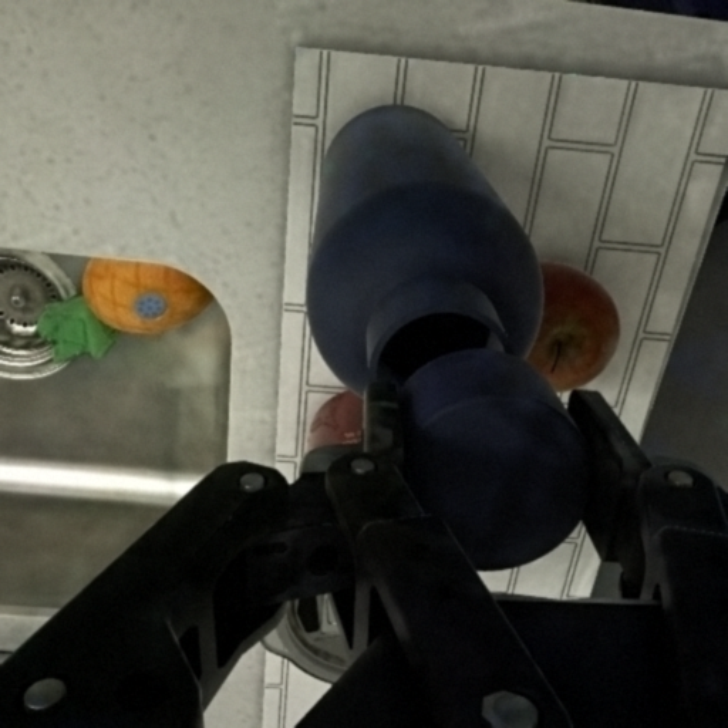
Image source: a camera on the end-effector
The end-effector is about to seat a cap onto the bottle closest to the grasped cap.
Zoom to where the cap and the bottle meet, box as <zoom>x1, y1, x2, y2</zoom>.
<zoom>250, 240, 610, 600</zoom>
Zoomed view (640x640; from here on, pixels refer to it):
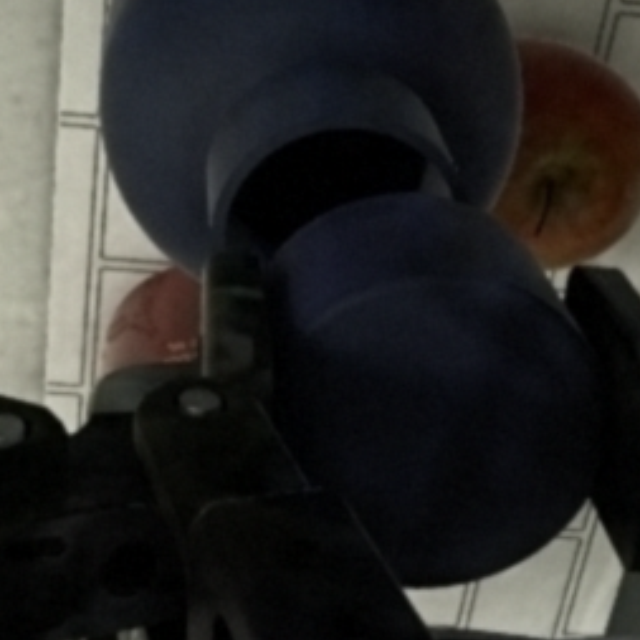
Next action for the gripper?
Swing the cap's rear end 6 degrees to the far side, pivoting on its leading end. Move the cap 3.8 mm left and 11.4 mm to the near side. Then push it straight on.
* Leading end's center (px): (397, 337)
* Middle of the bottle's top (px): (340, 235)
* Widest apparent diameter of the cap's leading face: 315 px
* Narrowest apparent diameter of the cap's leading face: 278 px
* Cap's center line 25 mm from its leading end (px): (427, 431)
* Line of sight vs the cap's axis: 28 degrees
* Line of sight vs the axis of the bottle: 28 degrees
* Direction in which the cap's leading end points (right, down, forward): [0.00, -0.36, 0.93]
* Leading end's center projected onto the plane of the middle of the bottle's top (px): (385, 296)
